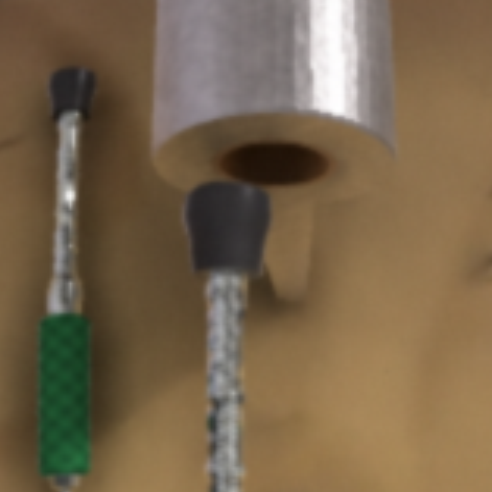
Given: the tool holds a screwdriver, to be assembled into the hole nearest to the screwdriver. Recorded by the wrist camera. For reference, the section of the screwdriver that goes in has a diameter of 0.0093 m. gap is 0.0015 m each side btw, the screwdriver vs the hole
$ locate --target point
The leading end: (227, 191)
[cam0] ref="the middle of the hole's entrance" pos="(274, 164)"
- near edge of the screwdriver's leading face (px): (226, 177)
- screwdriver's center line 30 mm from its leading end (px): (225, 452)
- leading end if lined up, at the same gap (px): (274, 206)
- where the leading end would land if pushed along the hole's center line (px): (228, 149)

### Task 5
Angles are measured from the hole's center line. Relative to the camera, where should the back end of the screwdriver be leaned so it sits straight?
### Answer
Toward the camera

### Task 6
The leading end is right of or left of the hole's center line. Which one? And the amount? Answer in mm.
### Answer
left, 5.1 mm

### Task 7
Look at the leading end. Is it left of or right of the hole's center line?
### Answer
left

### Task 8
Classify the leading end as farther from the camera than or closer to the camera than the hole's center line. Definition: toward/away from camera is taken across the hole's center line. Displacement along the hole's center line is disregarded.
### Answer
closer

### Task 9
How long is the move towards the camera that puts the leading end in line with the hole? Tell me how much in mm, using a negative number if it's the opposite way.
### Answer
-4.3
